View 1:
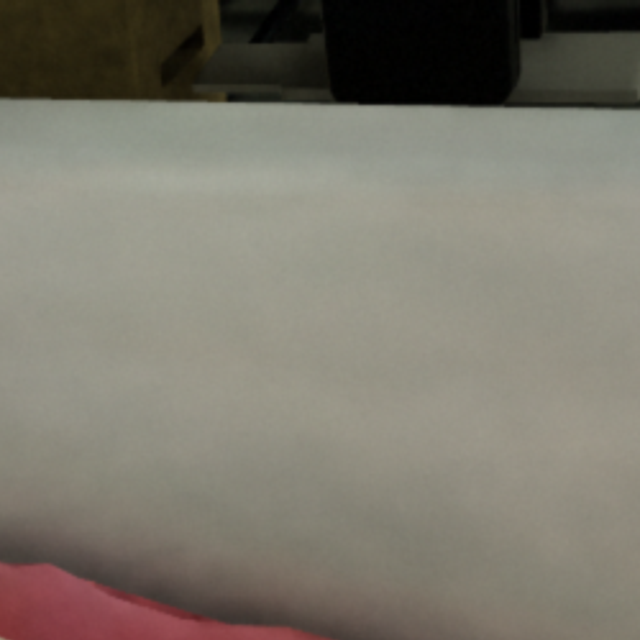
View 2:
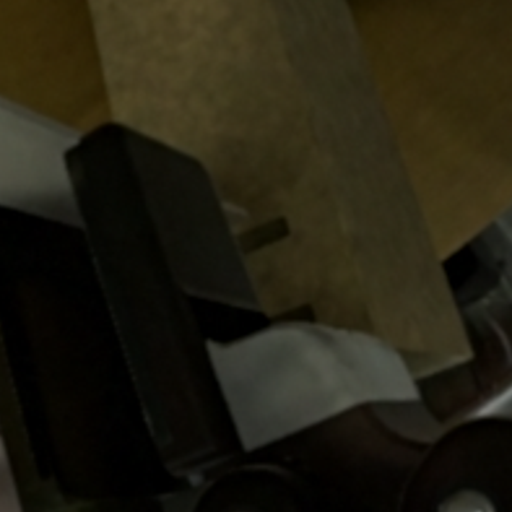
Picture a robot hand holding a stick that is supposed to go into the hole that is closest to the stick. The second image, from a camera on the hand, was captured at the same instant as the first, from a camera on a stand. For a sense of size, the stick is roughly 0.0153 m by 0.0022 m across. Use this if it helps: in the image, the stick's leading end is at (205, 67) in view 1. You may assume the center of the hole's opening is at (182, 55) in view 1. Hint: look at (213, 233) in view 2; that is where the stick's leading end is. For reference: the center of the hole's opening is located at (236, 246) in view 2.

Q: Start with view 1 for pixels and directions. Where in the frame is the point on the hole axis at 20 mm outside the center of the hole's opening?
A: (332, 55)

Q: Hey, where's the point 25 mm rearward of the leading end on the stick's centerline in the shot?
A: (395, 67)

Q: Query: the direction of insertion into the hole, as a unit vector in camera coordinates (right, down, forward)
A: [-0.89, -0.08, 0.45]

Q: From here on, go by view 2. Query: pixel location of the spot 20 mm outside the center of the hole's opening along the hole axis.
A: (159, 221)

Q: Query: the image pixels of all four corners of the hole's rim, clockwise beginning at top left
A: (184, 255), (285, 214), (291, 236), (190, 277)

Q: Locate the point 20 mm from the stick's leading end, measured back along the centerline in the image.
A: (133, 207)

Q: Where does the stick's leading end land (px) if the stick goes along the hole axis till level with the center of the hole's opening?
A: (221, 236)

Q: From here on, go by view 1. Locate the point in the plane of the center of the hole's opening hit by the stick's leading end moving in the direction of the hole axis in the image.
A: (188, 67)

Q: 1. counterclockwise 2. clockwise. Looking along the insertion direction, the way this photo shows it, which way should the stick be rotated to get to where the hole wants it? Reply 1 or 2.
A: 2

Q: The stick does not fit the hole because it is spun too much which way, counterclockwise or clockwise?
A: counterclockwise

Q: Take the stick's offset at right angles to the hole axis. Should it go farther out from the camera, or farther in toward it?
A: Farther in toward the camera, 2.4 mm.

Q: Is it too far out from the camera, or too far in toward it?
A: Too far out from the camera, 2.4 mm.

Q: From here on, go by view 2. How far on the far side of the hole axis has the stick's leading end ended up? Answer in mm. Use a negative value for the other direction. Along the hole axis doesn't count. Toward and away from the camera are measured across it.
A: 2.8

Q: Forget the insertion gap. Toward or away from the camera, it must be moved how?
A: Toward the camera

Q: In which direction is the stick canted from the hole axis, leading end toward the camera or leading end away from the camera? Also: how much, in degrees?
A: 0°

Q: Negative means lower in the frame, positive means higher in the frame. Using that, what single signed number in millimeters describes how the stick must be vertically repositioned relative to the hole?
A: -0.7 mm

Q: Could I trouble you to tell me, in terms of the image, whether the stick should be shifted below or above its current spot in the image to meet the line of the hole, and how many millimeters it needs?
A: Below, 0.7 mm
